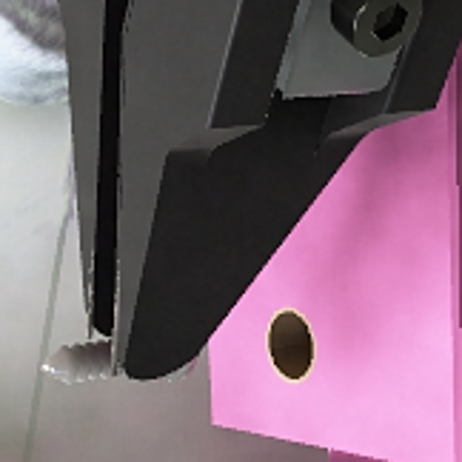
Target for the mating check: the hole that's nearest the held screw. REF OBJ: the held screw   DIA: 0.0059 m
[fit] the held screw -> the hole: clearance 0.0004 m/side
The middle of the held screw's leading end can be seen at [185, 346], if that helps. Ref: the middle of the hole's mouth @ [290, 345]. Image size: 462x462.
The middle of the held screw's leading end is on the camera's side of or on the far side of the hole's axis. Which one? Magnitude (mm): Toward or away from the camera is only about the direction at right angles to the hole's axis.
4.3 mm to the camera's side
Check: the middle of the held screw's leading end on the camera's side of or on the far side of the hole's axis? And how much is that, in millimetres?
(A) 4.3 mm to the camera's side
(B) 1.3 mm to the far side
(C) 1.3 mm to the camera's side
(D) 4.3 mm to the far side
A
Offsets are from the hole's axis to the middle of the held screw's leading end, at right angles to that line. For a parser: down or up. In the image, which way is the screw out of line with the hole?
up
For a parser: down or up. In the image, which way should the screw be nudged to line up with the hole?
down
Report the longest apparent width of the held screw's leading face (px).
66
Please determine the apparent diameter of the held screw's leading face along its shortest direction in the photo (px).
37
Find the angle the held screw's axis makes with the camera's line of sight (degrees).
55.3
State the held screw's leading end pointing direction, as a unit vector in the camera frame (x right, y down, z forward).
[0.85, -0.14, 0.50]
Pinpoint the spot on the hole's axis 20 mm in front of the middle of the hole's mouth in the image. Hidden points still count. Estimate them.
[124, 372]
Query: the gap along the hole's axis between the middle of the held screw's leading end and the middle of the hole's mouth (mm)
15.7
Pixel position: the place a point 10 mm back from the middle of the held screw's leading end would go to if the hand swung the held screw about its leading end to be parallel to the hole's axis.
[94, 360]
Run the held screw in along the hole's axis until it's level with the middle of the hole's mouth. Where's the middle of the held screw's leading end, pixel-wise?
[316, 326]
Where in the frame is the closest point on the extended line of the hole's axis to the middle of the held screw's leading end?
[162, 366]
